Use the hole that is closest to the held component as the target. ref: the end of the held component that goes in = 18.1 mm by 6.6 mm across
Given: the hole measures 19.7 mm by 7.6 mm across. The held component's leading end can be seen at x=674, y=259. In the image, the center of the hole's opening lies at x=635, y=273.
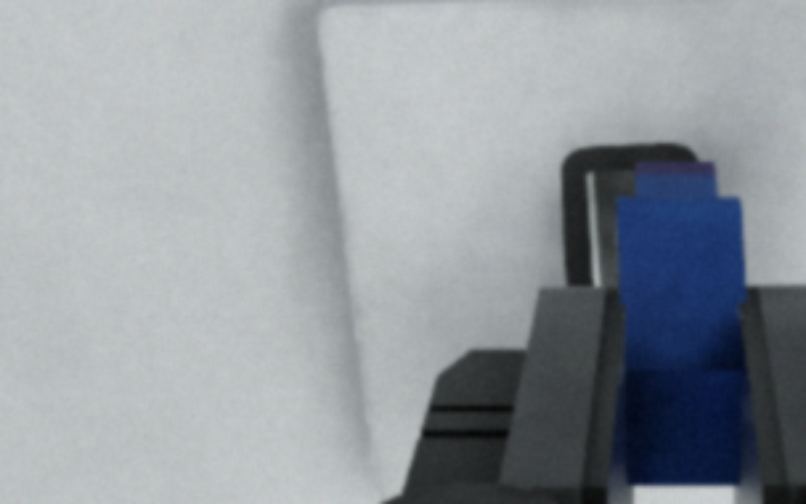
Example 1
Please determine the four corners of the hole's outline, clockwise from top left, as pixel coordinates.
x=585, y=171, x=675, y=167, x=683, y=369, x=598, y=372

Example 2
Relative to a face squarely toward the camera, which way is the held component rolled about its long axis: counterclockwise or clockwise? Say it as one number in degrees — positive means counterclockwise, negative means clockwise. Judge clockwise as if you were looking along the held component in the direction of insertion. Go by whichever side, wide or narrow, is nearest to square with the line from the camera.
-3

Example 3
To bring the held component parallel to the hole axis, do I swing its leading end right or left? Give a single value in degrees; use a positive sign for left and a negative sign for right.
-1

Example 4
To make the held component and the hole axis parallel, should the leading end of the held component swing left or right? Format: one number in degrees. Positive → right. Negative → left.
1

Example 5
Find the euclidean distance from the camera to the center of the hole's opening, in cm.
18.0 cm

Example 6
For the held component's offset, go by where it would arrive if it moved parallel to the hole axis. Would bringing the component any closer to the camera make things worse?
Yes

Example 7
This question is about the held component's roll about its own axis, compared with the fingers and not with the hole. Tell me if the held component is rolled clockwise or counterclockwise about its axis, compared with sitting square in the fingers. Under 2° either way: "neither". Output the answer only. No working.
neither

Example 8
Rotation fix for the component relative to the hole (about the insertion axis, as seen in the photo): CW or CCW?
CCW

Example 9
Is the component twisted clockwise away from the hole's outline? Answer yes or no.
Yes

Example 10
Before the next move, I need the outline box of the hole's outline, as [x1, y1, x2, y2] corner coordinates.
[585, 167, 683, 372]

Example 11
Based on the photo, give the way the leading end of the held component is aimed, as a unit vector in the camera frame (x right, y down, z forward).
[-0.02, -0.50, 0.87]

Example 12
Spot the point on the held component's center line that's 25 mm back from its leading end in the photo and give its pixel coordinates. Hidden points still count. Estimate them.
x=683, y=414

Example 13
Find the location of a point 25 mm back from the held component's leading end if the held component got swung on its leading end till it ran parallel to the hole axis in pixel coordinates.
x=678, y=413

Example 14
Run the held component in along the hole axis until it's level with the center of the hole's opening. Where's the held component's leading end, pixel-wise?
x=674, y=230

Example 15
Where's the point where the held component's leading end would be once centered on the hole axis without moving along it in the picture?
x=635, y=302

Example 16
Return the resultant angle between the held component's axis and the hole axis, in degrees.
1°
